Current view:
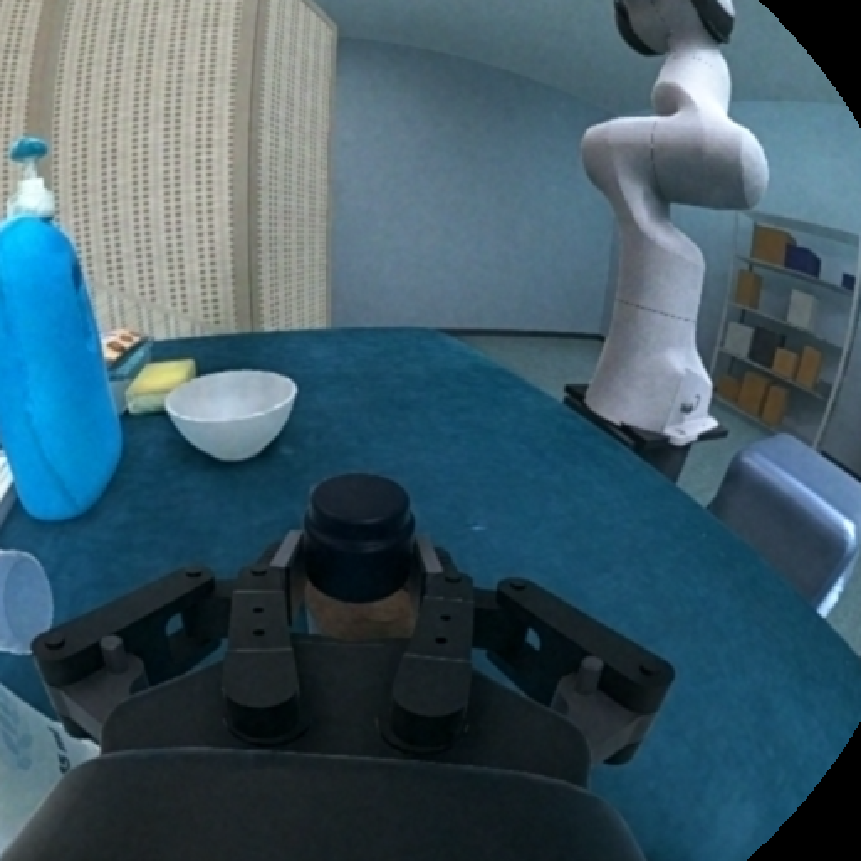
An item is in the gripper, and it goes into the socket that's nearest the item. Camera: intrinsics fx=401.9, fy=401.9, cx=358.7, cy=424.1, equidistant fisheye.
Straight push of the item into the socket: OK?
Not yet. Swing the item's top 6.7° towards the camera, pivoting on its lower end. Move the item 11.1 mm right and 20.6 mm away from the camera. Then guide it straight in.
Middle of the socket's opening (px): [382, 587]
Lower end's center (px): [357, 570]
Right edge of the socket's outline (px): [425, 588]
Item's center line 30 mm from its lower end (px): [359, 505]
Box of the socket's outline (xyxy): [339, 557, 425, 620]
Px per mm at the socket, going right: 2.1
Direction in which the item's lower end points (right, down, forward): [-0.03, 0.94, 0.33]
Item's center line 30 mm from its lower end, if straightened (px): [359, 510]
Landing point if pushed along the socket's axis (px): [356, 619]
